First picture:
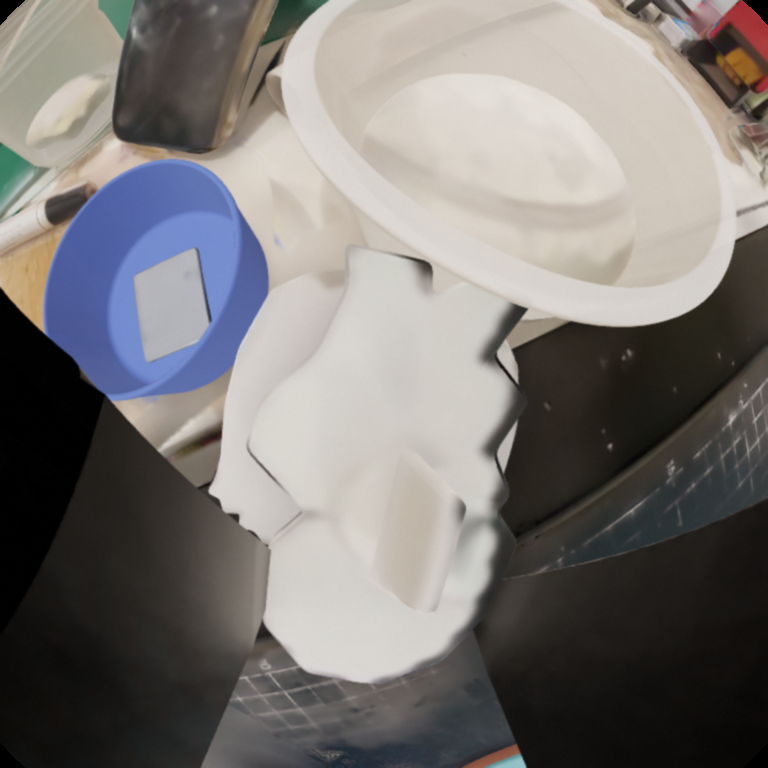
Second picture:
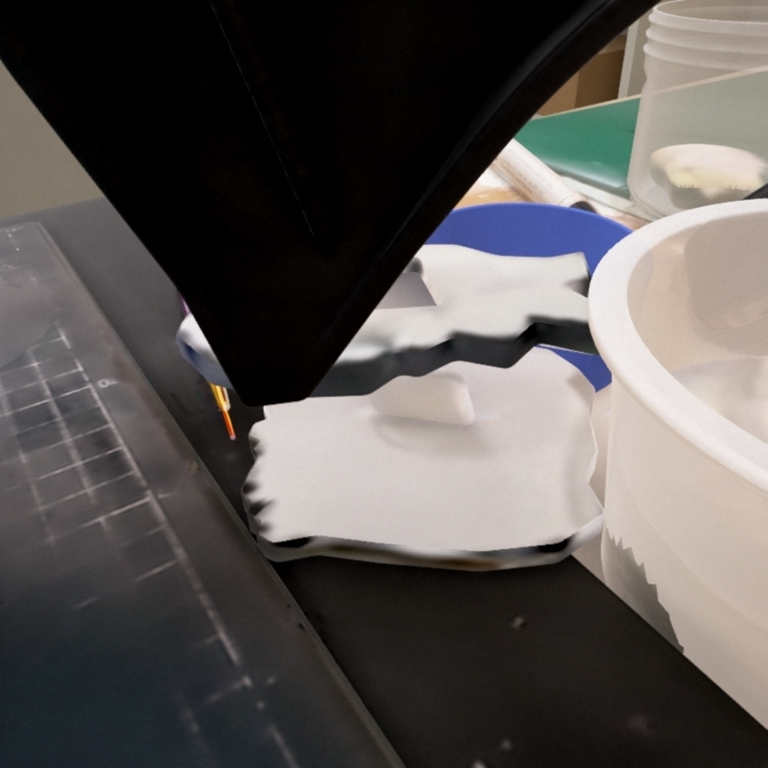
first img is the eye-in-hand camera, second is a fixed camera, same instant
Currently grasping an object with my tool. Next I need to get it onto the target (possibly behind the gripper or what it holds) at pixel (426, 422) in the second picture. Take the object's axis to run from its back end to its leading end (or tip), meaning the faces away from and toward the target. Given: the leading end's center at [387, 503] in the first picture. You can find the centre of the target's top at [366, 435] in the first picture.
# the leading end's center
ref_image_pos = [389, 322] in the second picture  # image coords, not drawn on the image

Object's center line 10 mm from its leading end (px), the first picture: [390, 528]
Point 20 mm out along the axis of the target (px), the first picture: [363, 446]
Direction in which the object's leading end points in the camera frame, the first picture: [-0.04, -0.06, 1.00]
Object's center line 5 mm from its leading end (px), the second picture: [386, 301]
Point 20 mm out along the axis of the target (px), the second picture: [426, 350]
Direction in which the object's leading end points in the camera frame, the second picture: [0.12, 0.79, 0.60]
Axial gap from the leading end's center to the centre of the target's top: 30 mm
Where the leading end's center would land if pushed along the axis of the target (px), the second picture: [393, 438]
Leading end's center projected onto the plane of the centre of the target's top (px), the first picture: [383, 468]
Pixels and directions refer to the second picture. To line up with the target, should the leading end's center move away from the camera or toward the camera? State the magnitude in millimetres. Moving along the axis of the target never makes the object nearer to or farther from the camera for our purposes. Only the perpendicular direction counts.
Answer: Away, 6 mm
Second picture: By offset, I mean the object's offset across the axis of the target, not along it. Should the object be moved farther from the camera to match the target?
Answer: Yes
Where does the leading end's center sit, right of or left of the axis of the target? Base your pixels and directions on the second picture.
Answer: Left
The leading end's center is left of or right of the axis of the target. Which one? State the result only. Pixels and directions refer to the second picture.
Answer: Left
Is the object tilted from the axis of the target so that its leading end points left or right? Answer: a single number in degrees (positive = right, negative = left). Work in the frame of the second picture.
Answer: 5
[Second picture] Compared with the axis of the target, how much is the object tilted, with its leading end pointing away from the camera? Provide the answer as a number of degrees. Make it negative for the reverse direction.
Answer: 2
